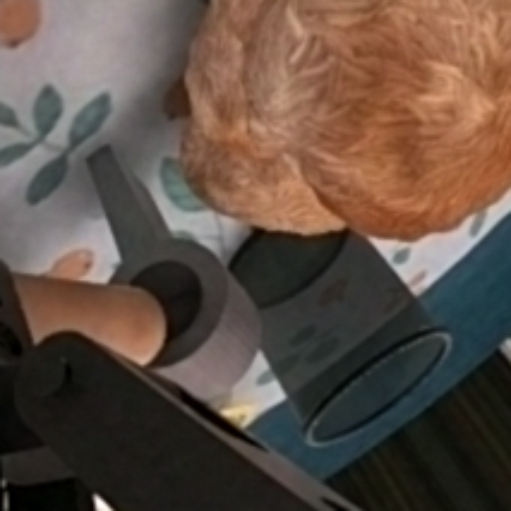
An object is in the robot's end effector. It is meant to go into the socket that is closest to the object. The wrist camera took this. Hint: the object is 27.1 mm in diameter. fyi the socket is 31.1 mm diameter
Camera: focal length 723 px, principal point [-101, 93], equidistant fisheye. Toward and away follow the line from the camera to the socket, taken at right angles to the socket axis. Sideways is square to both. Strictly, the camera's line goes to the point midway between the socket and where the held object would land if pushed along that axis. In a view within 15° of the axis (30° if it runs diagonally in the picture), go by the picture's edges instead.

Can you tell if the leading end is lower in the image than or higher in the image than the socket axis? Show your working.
Leading end at [127, 328], socket at [160, 301]
Gap along the axis ≈ 10.6 mm
Pushed straight in, it lands at [140, 338]
Its miss has a component of 40.7 px toward the bottom of the picture
Scale that way ≈ 2.98 px/mm
Offset = 40.7 / 2.98 = 13.7 mm
Final answer: lower

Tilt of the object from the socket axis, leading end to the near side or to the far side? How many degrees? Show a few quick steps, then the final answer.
Leading end at [127, 328]
50 mm back along its center line: [57, 328]
If it were straight, that would be at [50, 266]
The difference has a component of 39.4 px to the near side
At about 2.83 px/mm, that's 39.4 / 2.83 = 13.9 mm
Its rear end leans asin(13.9 / 50) = 16° that way, so its leading end points to the far side
Final answer: 16° to the far side

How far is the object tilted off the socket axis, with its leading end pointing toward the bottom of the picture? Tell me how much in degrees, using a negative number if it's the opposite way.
-13

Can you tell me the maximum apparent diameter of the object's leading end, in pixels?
83

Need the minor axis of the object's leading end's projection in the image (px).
76

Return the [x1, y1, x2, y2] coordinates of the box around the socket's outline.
[119, 260, 202, 345]

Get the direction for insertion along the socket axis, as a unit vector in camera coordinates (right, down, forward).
[0.65, 0.56, 0.51]

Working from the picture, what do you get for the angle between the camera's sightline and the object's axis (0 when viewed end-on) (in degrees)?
22
